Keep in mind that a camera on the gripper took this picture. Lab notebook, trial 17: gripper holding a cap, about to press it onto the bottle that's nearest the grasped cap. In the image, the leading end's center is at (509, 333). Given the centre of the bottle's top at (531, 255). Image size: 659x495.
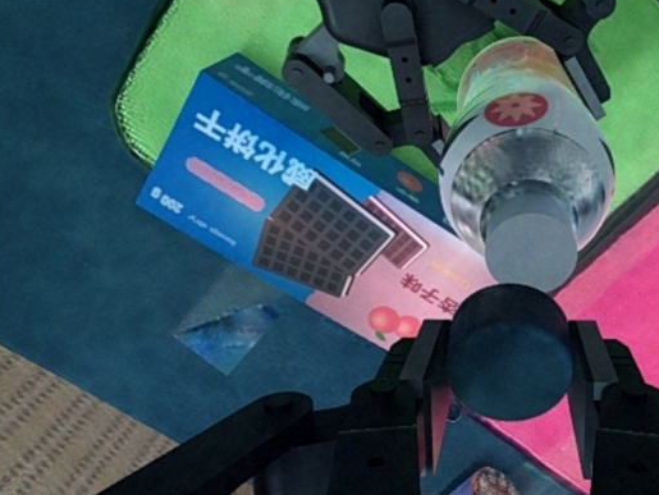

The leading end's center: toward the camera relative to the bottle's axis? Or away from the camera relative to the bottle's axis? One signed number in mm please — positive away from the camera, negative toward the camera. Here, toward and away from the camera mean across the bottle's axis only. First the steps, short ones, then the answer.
Leading end at (509, 333), bottle at (531, 255)
Gap along the axis ≈ 22.4 mm
Pushed straight on, it lands at (509, 289)
Its miss has a component of 33.3 px away from the camera
Scale that way ≈ 2.95 px/mm
Offset = 33.3 / 2.95 = 11.3 mm
Final answer: 11.3
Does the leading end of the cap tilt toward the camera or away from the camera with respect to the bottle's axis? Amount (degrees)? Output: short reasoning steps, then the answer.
If it were straight, the cap would be seen about 35° from end-on
It's seen about 36° from end-on
Its rear end leans 36 - 35 = 1° away from the camera, so its leading end points toward the camera
Final answer: toward, 1°
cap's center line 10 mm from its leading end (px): (509, 356)
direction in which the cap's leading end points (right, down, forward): [0.05, -0.44, 0.90]
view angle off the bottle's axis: 28°
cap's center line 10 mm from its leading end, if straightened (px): (509, 356)
